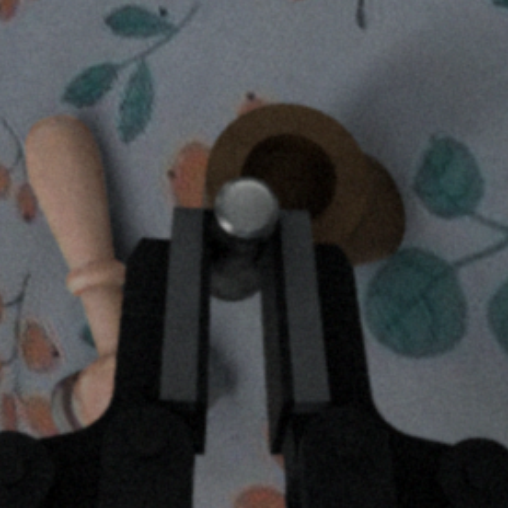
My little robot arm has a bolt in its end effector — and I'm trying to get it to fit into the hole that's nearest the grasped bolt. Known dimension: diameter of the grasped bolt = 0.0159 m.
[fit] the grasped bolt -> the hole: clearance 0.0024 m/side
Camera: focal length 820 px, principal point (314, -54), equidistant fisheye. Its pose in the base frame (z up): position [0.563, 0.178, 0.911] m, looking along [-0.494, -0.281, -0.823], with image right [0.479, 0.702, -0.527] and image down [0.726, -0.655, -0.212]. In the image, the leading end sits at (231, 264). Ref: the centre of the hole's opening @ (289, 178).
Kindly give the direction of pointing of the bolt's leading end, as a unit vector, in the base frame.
[-0.09, -0.68, -0.73]
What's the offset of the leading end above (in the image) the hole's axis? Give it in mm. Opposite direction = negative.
-19.6
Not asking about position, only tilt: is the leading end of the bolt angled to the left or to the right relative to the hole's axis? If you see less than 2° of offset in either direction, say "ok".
ok
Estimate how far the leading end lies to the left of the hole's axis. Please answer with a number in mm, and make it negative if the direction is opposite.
11.8
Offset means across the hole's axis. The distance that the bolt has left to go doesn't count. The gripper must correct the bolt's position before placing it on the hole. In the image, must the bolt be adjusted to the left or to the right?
To the right
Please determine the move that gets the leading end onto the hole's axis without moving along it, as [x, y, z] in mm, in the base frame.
[-11.7, 14.9, -12.9]
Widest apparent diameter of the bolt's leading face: 79 px
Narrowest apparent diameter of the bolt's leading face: 75 px
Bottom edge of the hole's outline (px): (288, 225)
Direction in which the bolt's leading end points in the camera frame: [-0.14, 0.53, 0.83]
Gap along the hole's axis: 1.5 mm
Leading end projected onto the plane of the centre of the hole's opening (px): (231, 265)
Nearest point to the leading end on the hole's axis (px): (290, 177)
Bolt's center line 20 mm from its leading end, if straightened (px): (238, 245)
